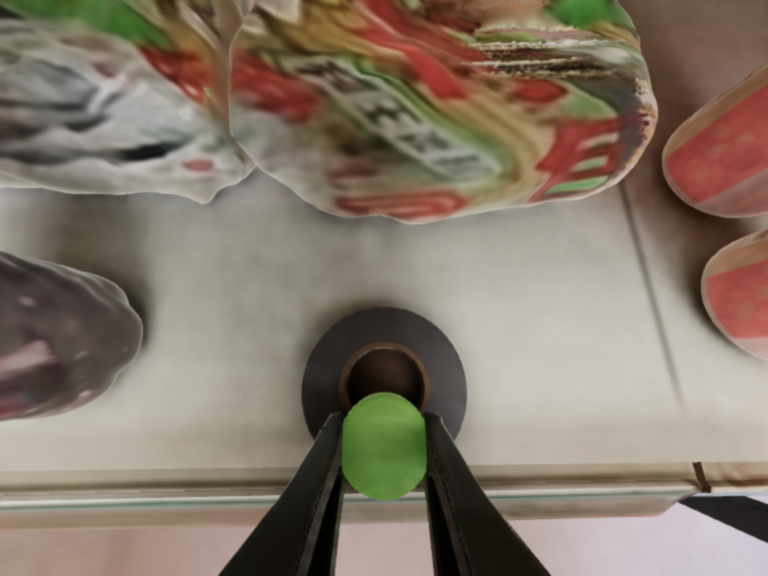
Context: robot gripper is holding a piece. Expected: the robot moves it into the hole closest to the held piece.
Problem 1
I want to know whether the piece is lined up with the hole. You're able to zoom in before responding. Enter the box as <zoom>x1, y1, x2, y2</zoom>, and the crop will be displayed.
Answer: <zoom>230, 260, 540, 570</zoom>
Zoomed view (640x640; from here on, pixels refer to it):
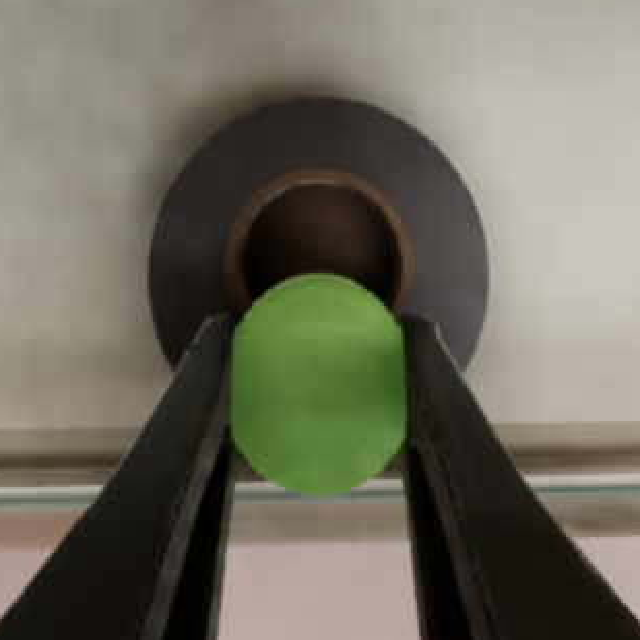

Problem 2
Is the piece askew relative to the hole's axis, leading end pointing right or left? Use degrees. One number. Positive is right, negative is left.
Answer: 0

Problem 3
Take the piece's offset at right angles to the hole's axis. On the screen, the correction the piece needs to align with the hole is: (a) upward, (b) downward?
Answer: (a) upward

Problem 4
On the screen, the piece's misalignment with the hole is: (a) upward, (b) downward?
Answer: (b) downward

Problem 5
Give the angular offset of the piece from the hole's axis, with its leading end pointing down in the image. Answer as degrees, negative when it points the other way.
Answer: 3

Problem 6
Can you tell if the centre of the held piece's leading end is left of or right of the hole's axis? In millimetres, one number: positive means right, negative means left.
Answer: 0

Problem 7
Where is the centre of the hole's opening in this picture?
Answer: [318, 263]

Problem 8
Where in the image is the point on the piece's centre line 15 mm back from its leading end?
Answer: [318, 378]

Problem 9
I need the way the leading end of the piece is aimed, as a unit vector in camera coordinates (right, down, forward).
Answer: [0.00, 0.32, 0.95]

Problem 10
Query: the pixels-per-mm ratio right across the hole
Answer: 5.2

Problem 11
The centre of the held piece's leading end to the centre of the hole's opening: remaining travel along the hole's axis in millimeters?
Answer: Unclear when looking along the axis: roughly 2 to 15 mm. A side view would settle it.

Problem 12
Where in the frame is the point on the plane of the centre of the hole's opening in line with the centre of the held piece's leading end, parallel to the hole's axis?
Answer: [318, 355]

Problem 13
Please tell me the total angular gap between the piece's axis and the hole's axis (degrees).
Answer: 3°

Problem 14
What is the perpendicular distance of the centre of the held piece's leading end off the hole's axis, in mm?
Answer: 16 mm
